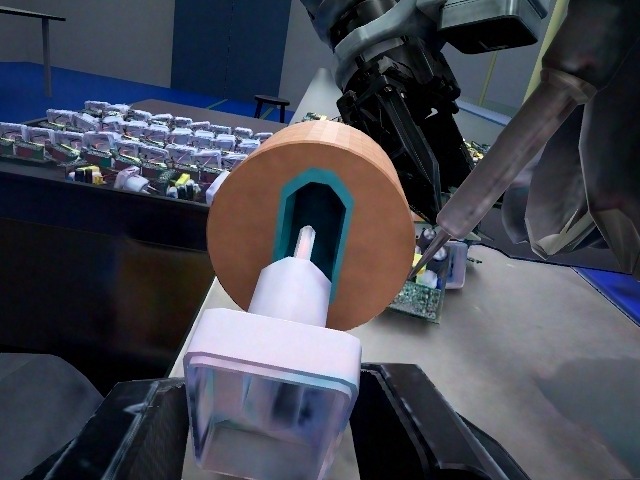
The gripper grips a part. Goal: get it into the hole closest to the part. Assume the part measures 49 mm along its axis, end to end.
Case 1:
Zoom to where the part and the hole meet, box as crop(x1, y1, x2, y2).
crop(120, 100, 500, 480)
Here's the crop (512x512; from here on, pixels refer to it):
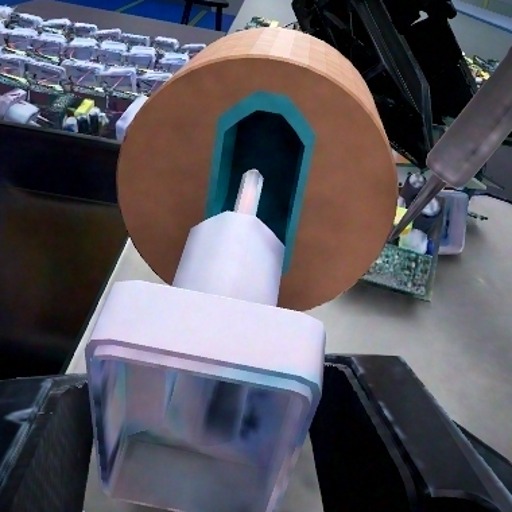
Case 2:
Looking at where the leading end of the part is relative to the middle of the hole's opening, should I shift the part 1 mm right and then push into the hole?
No. Swing the part's back end 20° closer to the camera, pivoting on its leading end. Then make that move, and push it straight in.
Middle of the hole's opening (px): x=254, y=197
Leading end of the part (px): x=248, y=210
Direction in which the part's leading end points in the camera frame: [0.13, -0.65, 0.75]
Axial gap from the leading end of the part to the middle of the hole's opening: 6 mm
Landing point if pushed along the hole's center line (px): x=251, y=199
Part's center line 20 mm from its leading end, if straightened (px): x=235, y=258
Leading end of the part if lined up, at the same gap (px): x=251, y=209
